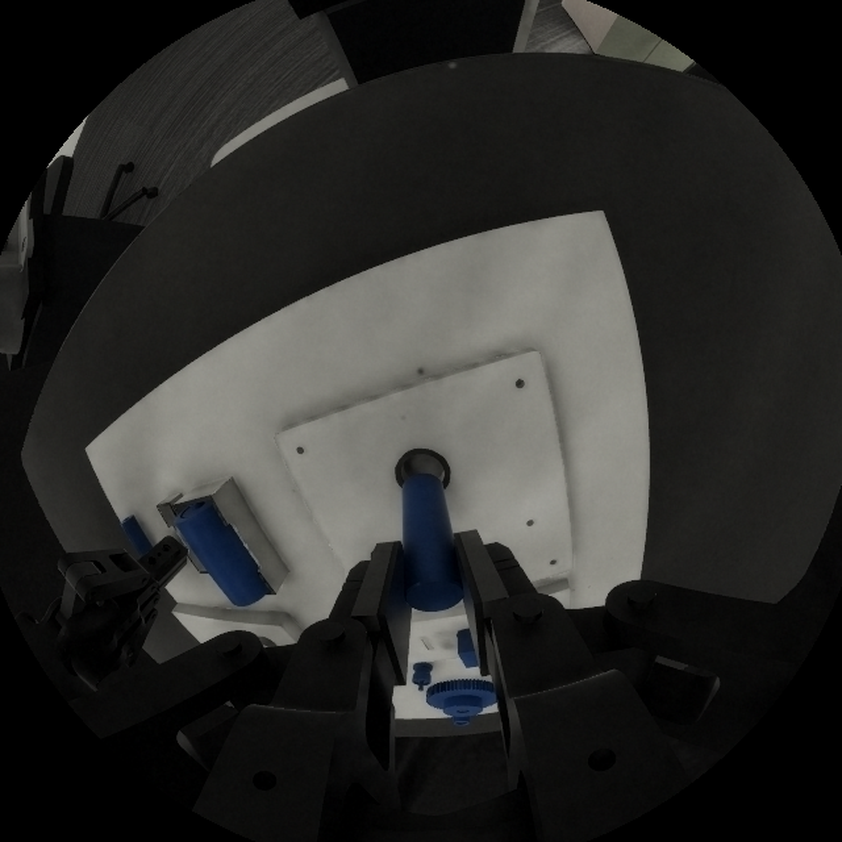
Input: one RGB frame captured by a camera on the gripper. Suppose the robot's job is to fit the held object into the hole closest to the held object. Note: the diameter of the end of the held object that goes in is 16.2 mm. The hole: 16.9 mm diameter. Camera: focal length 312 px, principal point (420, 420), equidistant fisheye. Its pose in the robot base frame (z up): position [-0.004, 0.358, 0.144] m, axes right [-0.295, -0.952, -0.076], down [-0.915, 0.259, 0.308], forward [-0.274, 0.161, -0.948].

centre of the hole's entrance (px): (422, 474)
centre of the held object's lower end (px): (422, 489)
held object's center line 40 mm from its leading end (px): (432, 571)
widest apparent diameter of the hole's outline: 44 px
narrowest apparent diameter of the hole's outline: 38 px
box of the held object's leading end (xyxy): [401, 472, 443, 505]
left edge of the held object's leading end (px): (401, 488)
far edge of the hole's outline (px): (419, 492)
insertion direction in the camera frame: [0.08, -0.31, 0.95]
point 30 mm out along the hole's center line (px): (415, 518)
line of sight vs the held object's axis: 37°
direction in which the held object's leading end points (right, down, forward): [-0.06, -0.41, 0.91]
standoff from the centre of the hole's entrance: 4 mm
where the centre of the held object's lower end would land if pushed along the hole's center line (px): (423, 484)
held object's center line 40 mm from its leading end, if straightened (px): (412, 561)
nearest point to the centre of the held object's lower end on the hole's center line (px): (421, 479)
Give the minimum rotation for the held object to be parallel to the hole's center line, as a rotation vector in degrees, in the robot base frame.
[-6, 8, 0]
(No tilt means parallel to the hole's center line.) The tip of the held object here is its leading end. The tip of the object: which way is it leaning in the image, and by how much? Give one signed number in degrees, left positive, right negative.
9°
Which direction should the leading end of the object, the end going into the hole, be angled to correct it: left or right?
right
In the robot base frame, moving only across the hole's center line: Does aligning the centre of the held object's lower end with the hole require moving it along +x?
yes
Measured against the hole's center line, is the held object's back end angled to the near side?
no
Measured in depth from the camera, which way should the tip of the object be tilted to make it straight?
Away from the camera
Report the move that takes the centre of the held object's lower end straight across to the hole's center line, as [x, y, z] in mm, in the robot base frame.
[4.5, -1.0, 0.0]
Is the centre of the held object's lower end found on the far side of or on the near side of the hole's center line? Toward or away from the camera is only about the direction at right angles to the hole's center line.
far side
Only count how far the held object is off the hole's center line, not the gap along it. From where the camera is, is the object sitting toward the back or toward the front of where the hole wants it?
back
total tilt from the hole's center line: 10°
